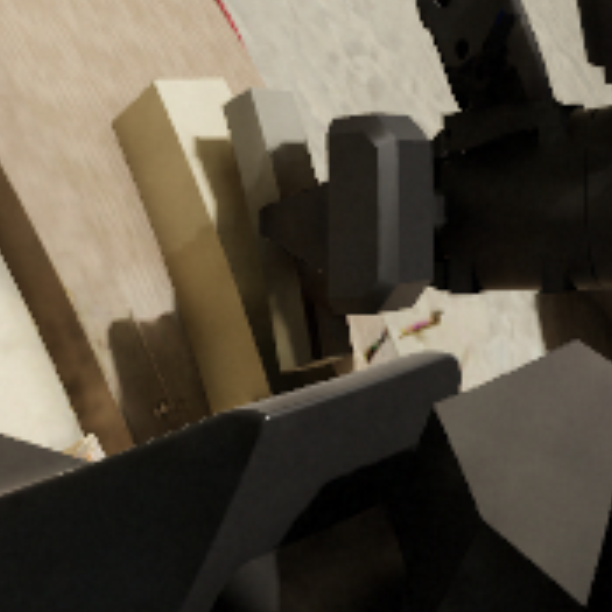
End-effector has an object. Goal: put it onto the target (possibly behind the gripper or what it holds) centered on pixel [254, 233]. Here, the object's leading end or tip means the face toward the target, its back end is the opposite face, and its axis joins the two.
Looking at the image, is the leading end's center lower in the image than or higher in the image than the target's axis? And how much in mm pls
lower, 6.1 mm

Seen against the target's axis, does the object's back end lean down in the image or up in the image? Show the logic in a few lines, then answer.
Leading end at (275, 235)
10 mm back along its center line: (293, 226)
If it were straight, that would be at (291, 222)
The difference has a component of 4.3 px down in the image
At about 2.41 px/mm, that's 4.3 / 2.41 = 1.8 mm
Its back end leans asin(1.8 / 10) = 10° that way, so its leading end points up in the image
Answer: down

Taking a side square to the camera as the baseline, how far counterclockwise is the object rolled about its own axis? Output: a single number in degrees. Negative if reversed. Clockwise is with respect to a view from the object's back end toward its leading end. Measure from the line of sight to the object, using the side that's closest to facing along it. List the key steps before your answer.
Across its leading end, its midline runs from (242, 106) to (302, 370)
Square to the camera, that would run from (233, 107) to (310, 366)
So it's rolled about 9° clockwise
Answer: -9

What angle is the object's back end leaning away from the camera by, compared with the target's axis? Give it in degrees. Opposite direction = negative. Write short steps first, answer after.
If it were straight, the object would be seen about 60° from end-on
It's seen about 62° from end-on
Its back end leans 62 - 60 = 2° away from the camera, so its leading end points towards the camera
Answer: 2

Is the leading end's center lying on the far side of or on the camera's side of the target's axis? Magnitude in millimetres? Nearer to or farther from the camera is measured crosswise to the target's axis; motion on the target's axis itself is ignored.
Hard to tell from this view: probably between 10.0 mm to the camera's side and 3.0 mm to the far side. A closer look or another angle would help.
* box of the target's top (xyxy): [153, 77, 343, 415]
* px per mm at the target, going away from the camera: 1.1
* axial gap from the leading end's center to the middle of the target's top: 13.6 mm
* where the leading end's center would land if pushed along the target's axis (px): (254, 251)
